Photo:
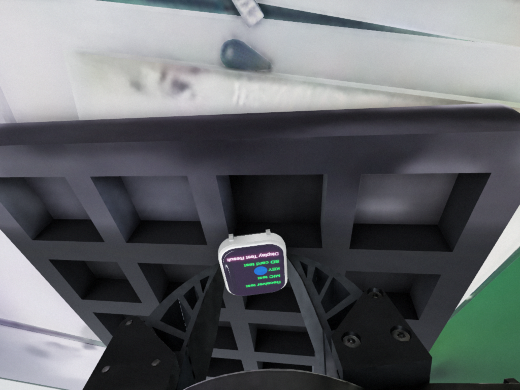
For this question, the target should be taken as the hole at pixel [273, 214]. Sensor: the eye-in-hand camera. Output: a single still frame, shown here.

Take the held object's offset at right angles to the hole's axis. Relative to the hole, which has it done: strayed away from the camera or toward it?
away
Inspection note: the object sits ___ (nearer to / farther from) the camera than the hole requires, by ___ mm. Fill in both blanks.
Farther from, 27.3 mm
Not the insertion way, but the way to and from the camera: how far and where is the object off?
27.3 mm too far from the camera
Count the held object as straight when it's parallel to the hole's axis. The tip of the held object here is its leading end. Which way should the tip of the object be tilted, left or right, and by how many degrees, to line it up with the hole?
Right, 12 degrees
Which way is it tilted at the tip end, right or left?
left
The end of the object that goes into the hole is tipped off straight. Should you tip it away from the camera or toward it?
toward
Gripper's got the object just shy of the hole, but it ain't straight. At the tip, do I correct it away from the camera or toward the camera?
Toward
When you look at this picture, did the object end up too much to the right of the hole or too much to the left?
left
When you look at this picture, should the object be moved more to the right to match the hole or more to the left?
right
